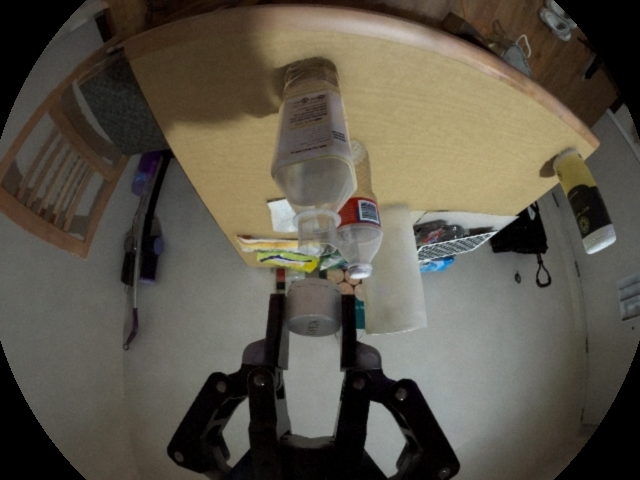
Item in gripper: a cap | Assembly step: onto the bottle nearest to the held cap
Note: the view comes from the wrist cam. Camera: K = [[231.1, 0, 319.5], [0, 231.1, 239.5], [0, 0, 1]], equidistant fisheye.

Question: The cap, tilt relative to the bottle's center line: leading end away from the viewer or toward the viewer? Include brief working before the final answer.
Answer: If it were straight, the cap would be seen about 81° from end-on
It's seen about 60° from end-on
Its rear end leans 81 - 60 = 21° toward the viewer, so its leading end points away from the viewer
Final answer: Away
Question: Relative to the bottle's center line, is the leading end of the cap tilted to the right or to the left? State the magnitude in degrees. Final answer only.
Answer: 4° right
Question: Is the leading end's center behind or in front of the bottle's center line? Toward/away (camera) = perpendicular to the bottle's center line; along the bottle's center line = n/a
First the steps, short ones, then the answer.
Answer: Leading end at [314, 293], bottle at [317, 249]
Gap along the axis ≈ 29.6 mm
Pushed straight on, it lands at [313, 243]
Its miss has a component of 5.9 px toward the viewer
Scale that way ≈ 0.57 px/mm
Offset = 5.9 / 0.57 = 10.4 mm
Final answer: In front
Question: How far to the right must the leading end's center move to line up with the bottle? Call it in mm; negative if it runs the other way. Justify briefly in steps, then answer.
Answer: Leading end at [314, 293], bottle at [317, 249]
Gap along the axis ≈ 29.6 mm
Pushed straight on, it lands at [313, 243]
Its miss has a component of 3.6 px to the left
Scale that way ≈ 1.62 px/mm
Offset = 3.6 / 1.62 = 2.2 mm
Final answer: +2.2
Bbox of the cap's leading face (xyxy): [287, 277, 342, 305]
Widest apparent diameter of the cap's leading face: 55 px
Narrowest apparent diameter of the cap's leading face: 27 px
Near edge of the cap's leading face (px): [315, 277]
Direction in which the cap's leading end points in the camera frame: [0.04, -0.73, 0.68]
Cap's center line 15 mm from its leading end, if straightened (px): [315, 319]
